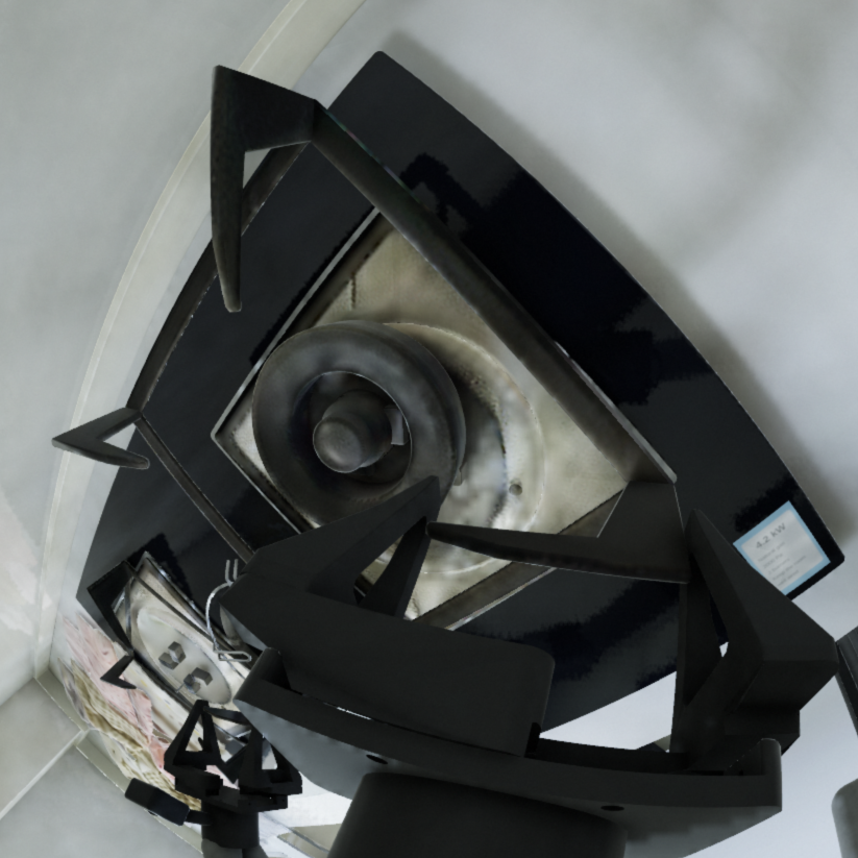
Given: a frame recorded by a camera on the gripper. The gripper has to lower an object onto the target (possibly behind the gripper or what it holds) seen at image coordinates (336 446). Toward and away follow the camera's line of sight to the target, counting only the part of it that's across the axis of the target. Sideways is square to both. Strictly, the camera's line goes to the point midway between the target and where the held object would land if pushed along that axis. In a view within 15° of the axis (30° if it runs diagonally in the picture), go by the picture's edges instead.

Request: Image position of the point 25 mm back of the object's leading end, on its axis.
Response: [294, 465]
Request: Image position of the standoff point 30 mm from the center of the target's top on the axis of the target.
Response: [308, 469]
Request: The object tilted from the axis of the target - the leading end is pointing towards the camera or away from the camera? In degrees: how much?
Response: 2 degrees towards
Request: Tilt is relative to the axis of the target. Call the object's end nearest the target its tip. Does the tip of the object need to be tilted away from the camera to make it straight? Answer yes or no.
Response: yes
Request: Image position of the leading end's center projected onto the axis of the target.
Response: [312, 466]
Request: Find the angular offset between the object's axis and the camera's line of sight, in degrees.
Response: 39
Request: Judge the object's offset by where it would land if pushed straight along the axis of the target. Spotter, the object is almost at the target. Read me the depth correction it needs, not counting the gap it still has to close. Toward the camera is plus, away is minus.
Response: -14.6 mm
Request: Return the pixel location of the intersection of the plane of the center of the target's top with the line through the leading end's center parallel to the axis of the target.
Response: [349, 425]
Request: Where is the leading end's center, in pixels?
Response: [324, 444]
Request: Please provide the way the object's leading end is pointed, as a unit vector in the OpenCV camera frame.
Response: [0.28, -0.30, 0.91]
